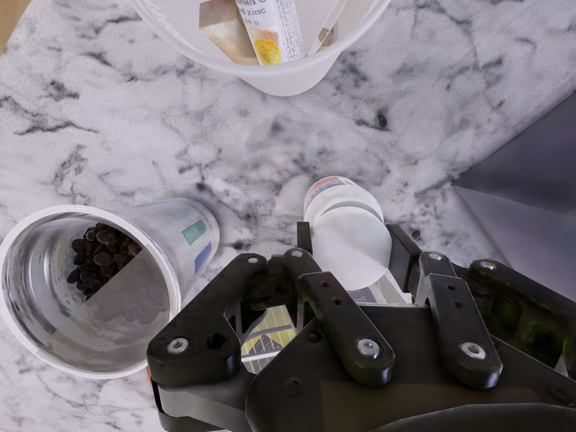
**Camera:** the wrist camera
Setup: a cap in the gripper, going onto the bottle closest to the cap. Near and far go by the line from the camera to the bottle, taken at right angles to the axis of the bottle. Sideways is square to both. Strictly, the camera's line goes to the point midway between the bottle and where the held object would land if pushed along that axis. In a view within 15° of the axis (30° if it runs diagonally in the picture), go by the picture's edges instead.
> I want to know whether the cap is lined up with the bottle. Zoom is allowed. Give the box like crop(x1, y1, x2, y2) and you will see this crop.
crop(260, 180, 410, 330)
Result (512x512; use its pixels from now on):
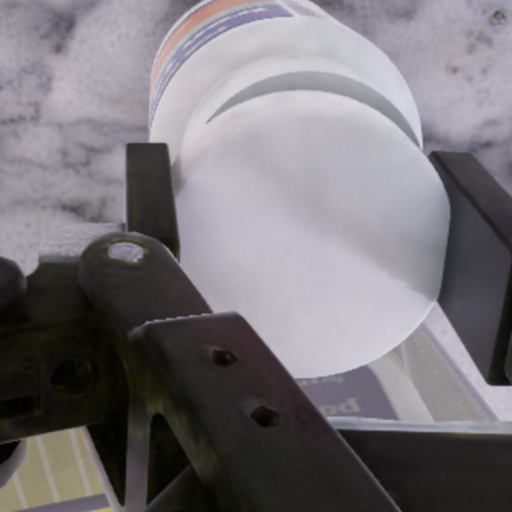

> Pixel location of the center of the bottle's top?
(304, 190)

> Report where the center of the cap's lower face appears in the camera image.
(294, 223)

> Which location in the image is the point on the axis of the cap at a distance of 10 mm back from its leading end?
(305, 248)

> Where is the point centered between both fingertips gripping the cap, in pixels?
(289, 194)

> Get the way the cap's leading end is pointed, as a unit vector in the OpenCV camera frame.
[0.03, -0.29, 0.96]

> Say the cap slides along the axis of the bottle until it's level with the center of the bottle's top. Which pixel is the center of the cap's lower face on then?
(292, 219)

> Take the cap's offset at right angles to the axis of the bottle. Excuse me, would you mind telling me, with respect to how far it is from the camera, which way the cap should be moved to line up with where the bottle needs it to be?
Nearer the camera

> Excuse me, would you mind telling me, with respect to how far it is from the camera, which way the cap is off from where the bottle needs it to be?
Too far from the camera

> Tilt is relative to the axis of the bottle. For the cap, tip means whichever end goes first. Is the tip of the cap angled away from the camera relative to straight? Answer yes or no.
no

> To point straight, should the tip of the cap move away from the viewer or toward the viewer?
away

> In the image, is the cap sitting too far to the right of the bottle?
No

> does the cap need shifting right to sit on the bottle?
yes

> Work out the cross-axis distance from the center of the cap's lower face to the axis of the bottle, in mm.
5.6
